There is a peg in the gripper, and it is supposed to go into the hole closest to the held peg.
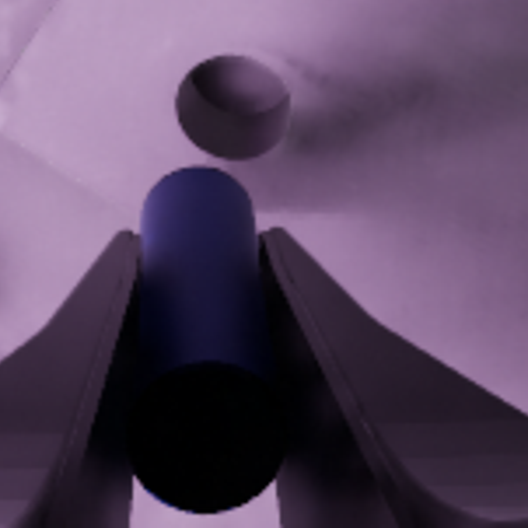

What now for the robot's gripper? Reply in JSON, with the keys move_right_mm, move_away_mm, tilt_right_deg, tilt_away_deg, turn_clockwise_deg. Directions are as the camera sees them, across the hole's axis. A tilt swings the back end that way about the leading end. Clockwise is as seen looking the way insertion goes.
{"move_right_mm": 1.9, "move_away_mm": -9.2, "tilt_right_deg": -6, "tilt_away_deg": 11, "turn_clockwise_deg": 0}
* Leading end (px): (197, 219)
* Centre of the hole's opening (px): (233, 108)
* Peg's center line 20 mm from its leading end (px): (200, 291)
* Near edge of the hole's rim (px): (244, 56)
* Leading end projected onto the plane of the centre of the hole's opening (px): (209, 160)
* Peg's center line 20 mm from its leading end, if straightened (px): (176, 315)
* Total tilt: 12°
